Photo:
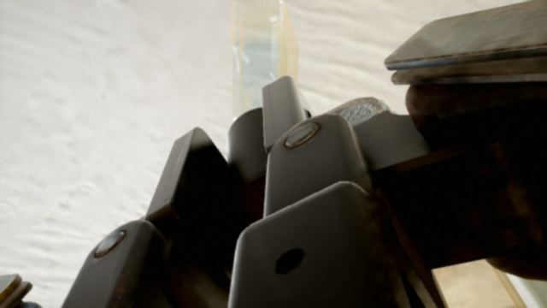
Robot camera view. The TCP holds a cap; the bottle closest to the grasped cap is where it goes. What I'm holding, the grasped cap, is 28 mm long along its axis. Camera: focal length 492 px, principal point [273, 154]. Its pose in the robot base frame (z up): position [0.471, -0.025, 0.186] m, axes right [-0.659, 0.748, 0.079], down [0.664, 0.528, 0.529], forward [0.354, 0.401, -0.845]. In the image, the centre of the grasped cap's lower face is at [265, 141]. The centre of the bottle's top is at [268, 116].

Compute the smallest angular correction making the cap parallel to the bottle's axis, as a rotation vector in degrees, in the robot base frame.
[1, 1, 0]
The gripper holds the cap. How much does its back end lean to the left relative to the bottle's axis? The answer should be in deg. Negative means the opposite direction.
-2.0
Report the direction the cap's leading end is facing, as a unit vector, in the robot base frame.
[0.02, -0.03, -1.00]
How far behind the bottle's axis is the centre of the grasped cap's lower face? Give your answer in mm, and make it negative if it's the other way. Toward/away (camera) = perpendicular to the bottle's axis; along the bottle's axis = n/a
-3
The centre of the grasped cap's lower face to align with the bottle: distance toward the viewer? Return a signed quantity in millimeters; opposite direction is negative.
-3
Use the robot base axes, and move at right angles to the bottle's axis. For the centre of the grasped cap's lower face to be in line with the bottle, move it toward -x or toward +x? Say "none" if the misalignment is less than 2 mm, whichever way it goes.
none
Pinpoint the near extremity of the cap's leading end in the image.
[260, 107]
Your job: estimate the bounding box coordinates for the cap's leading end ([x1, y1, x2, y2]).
[226, 107, 303, 173]
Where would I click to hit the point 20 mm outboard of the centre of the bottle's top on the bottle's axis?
[273, 153]
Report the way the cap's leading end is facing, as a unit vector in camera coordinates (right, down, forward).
[-0.11, -0.53, 0.84]
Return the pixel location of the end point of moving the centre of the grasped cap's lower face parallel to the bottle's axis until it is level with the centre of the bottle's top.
[260, 106]
